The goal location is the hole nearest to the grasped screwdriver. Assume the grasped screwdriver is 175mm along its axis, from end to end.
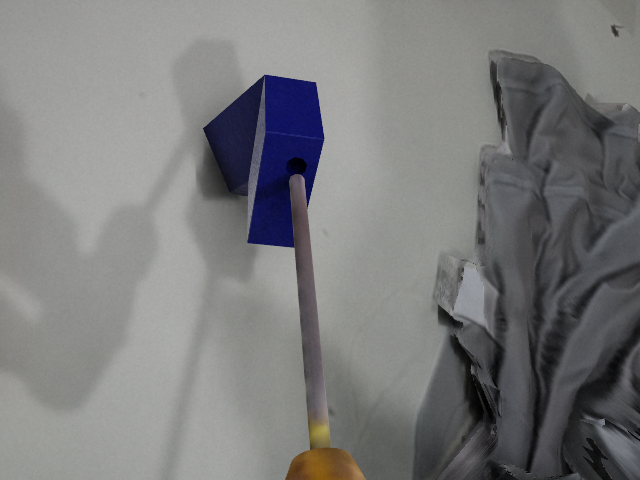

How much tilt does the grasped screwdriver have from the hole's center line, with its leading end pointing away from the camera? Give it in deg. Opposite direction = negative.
-6
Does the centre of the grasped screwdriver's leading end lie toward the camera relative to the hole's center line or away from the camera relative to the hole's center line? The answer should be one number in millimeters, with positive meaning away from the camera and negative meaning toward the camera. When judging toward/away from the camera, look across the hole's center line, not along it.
3.2
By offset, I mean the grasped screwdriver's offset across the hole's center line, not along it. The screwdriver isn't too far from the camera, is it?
Yes, it is.
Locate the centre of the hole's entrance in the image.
[296, 166]
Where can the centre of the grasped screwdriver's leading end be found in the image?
[296, 179]
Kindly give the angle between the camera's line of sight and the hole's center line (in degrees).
35°
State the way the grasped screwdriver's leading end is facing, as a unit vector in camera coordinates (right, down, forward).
[-0.08, -0.75, 0.66]
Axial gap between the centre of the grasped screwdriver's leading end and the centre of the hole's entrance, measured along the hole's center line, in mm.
2.4 mm
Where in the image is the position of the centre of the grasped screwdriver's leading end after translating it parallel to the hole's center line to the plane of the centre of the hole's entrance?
[296, 175]
